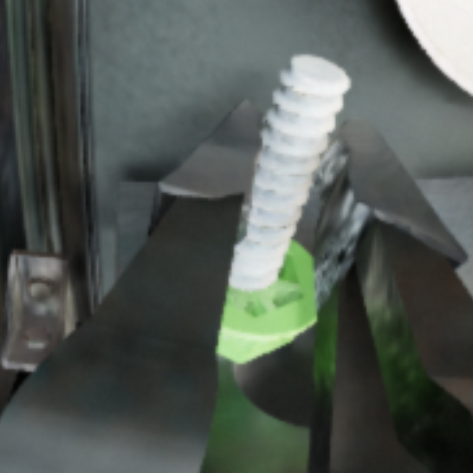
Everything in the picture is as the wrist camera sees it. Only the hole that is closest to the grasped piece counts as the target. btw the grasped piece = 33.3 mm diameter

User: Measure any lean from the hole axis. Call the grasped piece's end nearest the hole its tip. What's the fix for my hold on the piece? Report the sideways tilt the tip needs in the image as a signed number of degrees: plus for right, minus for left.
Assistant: 10°
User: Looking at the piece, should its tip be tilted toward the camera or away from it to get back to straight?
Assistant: toward
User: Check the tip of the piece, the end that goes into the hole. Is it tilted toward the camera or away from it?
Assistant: Away from it
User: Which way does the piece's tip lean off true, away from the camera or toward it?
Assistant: Away
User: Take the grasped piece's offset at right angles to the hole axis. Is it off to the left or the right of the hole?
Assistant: left
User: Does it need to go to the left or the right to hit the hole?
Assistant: right
